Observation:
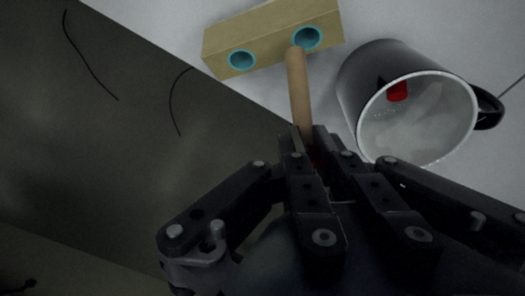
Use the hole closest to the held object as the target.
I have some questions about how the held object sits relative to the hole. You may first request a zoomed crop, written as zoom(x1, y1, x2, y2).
zoom(220, 20, 340, 140)
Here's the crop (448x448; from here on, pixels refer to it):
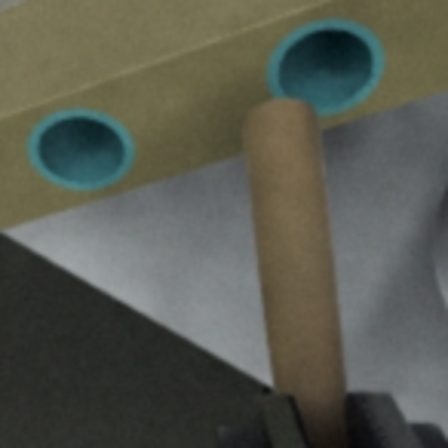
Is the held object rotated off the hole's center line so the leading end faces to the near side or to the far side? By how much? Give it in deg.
6° to the near side
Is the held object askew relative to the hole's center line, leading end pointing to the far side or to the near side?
Near side
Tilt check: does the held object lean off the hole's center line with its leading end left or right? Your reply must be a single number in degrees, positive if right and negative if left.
-1
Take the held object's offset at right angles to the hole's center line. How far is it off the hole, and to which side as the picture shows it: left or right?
9.7 mm to the left
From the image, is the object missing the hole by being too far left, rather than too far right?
Yes
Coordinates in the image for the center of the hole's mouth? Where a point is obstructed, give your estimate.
(325, 69)
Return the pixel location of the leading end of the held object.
(280, 126)
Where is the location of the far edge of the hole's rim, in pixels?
(328, 106)
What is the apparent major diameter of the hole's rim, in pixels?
97
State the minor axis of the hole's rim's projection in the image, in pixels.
75
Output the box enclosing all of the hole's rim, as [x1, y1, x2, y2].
[278, 29, 373, 107]
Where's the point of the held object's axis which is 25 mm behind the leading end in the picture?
(292, 234)
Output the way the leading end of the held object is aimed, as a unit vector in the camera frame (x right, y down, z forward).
[-0.04, -0.92, 0.38]
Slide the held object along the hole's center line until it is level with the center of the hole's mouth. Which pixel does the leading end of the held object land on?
(275, 70)
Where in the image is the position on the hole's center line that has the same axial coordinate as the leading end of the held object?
(332, 125)
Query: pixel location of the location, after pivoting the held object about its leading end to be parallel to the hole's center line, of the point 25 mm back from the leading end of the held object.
(289, 225)
